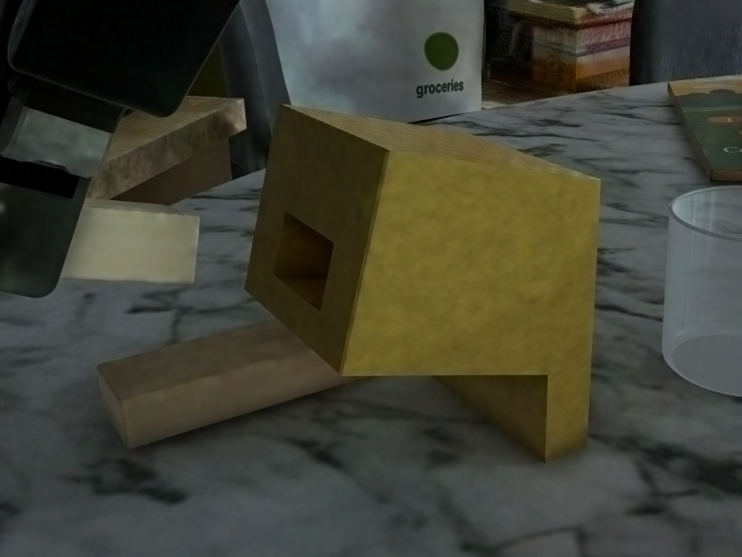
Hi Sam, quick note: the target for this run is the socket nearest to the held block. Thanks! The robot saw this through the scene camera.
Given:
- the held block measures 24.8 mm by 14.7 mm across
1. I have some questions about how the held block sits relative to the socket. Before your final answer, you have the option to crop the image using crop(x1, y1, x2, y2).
crop(30, 70, 390, 430)
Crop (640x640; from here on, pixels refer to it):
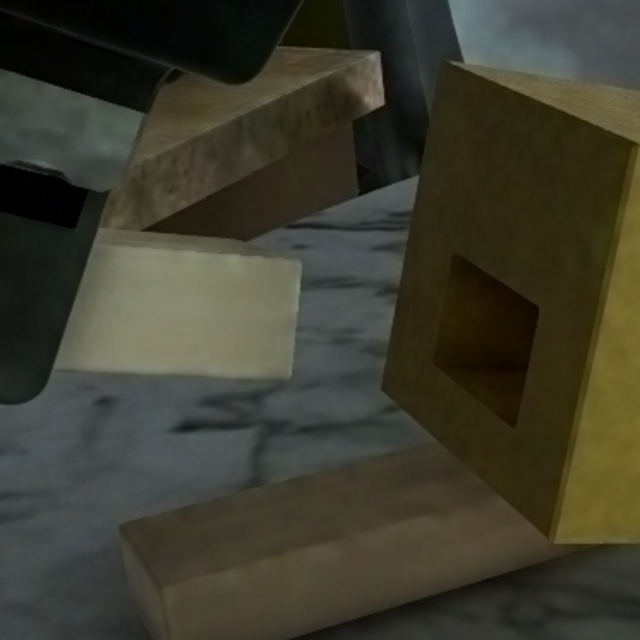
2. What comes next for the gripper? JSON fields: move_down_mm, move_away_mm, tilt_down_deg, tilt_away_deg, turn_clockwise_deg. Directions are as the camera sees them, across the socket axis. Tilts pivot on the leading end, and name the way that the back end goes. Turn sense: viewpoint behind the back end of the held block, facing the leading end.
{"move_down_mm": 1.9, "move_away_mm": -10.3, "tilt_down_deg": 0, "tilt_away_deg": -1, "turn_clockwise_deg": 9}
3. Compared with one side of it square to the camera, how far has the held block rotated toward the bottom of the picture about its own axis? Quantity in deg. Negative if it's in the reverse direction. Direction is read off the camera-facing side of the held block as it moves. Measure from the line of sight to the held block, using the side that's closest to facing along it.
7
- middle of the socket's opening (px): (483, 337)
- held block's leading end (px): (264, 307)
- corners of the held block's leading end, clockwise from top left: (239, 238), (304, 259), (292, 382), (228, 349)
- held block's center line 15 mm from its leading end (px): (145, 299)
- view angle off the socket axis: 63°
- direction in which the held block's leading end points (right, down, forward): [0.86, 0.04, 0.51]
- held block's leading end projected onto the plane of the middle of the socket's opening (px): (448, 320)
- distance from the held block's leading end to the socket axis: 10 mm
